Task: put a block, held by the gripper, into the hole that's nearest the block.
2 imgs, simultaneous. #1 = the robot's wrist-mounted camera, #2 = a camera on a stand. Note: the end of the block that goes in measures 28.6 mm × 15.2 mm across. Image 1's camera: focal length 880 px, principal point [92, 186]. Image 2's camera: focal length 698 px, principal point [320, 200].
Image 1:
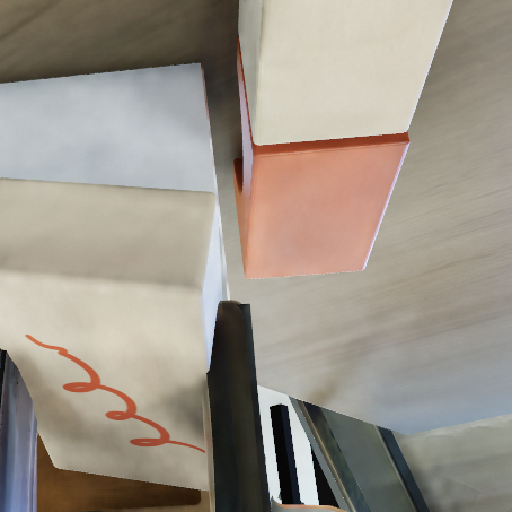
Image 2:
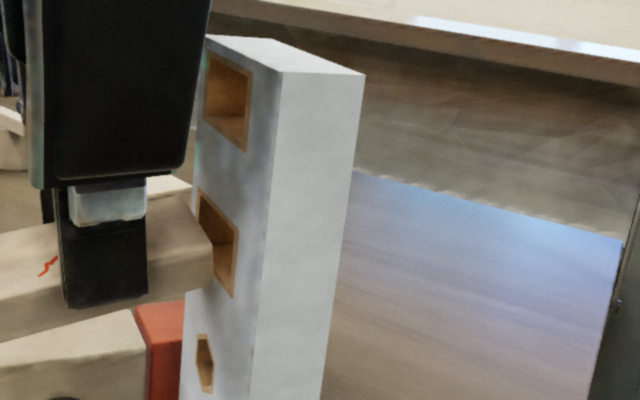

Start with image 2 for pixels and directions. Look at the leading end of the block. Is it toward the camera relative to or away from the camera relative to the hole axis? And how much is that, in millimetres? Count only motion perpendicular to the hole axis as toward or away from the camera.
7 mm away
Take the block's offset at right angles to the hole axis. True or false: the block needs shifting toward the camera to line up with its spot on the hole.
True
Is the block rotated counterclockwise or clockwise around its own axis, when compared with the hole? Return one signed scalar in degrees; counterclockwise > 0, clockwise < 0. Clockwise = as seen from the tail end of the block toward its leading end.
-12
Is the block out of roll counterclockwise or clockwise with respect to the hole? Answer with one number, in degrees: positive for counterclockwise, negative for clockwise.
-12
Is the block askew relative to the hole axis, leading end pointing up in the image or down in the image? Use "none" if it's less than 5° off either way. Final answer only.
up
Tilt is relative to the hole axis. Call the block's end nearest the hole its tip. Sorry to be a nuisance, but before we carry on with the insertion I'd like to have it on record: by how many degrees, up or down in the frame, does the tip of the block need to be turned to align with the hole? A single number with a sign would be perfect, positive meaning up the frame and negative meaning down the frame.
-10°
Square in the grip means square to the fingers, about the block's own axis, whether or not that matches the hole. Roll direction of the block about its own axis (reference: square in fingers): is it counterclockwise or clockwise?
clockwise
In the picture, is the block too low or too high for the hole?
It's too high in the picture.
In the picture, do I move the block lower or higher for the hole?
Move it lower in the picture.
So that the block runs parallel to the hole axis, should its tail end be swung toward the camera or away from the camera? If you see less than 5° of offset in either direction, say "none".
none
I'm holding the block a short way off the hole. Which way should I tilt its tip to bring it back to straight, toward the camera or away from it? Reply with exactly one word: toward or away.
away
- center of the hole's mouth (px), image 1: [107, 456]
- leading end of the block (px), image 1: [142, 438]
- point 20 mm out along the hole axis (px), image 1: [93, 427]
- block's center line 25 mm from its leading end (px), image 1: [125, 369]
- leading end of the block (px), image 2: [197, 238]
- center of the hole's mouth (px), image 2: [214, 239]
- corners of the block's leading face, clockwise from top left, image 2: [182, 193], [213, 245], [214, 285], [184, 231]
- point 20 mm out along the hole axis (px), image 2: [147, 244]
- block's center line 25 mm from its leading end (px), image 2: [115, 258]
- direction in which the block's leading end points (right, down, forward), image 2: [0.89, -0.21, 0.41]
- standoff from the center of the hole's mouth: 3 mm
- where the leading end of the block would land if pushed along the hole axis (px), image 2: [207, 237]
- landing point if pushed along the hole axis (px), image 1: [143, 442]
